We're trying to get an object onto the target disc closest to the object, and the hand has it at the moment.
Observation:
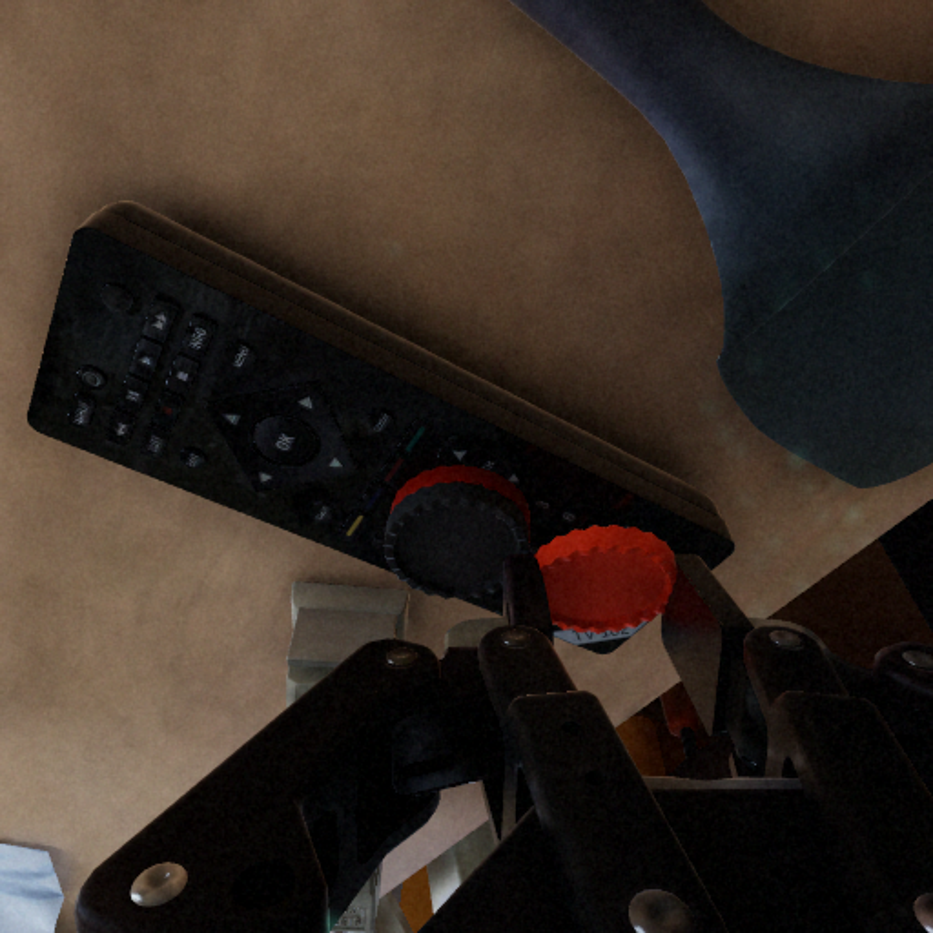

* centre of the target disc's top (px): (456,553)
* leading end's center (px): (599,570)
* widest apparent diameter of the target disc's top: 146 px
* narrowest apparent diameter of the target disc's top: 100 px
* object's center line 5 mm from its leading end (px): (602,589)
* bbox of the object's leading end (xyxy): [525, 523, 675, 610]
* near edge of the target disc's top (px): (448,499)
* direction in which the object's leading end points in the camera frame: [0.00, -0.73, 0.69]
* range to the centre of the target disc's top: 16.9 cm
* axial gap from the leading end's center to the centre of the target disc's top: 4 mm
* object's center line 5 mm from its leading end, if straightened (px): (602,587)
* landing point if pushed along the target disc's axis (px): (597,558)
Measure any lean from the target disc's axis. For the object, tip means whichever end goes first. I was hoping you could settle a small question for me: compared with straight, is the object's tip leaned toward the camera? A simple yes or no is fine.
Yes
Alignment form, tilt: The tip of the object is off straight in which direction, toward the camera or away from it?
The tip is off straight by 6° toward the camera.
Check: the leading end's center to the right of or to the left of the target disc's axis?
right
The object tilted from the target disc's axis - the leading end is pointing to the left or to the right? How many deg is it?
0°
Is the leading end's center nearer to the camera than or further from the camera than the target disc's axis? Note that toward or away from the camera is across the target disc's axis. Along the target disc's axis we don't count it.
further
